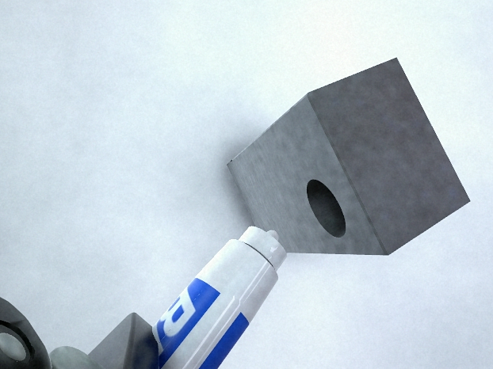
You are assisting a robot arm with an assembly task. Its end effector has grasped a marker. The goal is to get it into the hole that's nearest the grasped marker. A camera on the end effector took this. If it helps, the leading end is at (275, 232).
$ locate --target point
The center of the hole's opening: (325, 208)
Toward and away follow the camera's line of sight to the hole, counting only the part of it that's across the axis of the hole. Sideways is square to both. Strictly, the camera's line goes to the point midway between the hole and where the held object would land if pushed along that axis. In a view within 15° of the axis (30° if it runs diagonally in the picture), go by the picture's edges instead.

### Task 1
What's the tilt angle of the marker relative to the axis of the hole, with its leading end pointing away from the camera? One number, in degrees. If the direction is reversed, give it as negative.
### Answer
+4
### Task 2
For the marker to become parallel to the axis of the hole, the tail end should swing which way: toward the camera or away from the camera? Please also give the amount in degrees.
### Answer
4° away
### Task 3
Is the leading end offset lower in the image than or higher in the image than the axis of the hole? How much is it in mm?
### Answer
1 mm higher
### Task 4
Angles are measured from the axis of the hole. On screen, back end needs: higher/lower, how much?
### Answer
Higher, 22°
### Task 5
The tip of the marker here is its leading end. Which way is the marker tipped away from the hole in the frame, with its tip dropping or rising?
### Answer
rising
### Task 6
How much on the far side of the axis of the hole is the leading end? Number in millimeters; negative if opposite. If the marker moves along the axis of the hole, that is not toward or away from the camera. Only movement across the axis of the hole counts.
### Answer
-4
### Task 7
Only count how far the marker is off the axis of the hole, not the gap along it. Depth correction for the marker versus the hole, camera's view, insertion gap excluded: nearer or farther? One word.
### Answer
farther
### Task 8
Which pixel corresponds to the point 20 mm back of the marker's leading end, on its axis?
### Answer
(227, 294)
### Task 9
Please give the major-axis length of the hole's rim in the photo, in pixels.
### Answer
65
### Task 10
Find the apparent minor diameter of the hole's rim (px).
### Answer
27
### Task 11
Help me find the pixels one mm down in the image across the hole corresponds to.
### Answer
3.5
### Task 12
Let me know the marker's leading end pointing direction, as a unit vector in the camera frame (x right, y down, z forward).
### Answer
[0.58, -0.64, 0.50]
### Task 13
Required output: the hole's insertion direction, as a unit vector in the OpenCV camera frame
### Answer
[0.83, -0.37, 0.41]
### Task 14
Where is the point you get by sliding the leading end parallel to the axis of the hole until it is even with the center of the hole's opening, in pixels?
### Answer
(329, 203)
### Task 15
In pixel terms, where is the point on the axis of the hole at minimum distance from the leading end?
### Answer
(273, 237)
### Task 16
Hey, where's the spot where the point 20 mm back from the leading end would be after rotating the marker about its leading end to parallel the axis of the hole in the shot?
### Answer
(206, 269)
